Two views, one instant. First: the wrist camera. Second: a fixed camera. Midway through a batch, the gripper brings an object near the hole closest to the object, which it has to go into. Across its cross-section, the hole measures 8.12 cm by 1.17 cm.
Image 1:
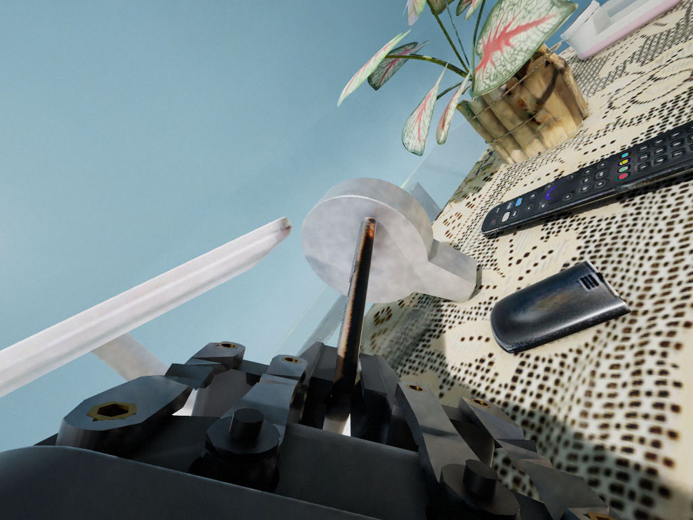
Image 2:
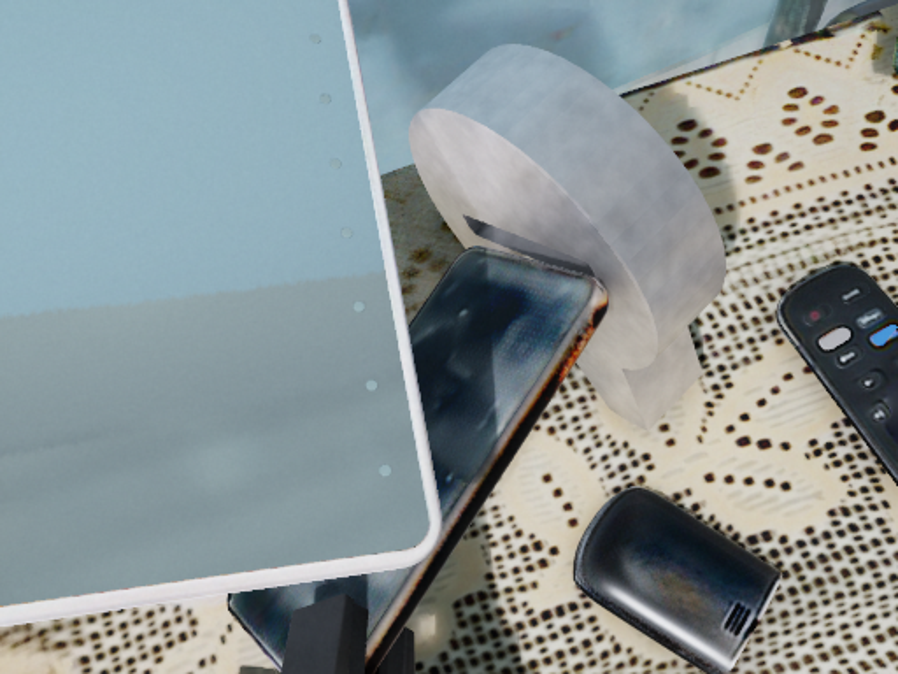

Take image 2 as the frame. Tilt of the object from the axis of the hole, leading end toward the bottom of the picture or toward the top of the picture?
Up

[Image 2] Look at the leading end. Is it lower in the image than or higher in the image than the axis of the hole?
Lower

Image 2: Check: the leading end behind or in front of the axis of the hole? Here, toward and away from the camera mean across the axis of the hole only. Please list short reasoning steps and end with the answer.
Image 2: leading end at x=537, y=264, hole at x=525, y=247
Image 1: leading end at x=362, y=251, hole at x=359, y=256
Let g be the gap along the axis, d the offset away from image 2's camera, and s the offset downward in image 2
s ≈ 7.9 mm
In image 2 it looks 1.0 mm out along the axis: 0.95 g + 0.32 d = 1.0
In image 1 it looks 0.1 mm across the axis (right is positive): 0.73 d + 0.69 s = 0.1
Solving: g = 3.5 mm, d = -7.3 mm
Answer: In front
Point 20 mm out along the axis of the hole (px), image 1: x=353, y=269
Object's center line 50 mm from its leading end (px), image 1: x=356, y=286
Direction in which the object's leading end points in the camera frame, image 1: [0.15, -0.59, 0.79]
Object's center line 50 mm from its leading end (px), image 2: x=463, y=375
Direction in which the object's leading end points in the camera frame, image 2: [0.55, -0.82, 0.16]
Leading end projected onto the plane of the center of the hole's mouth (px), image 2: x=544, y=257
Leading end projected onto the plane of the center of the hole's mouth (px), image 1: x=363, y=248
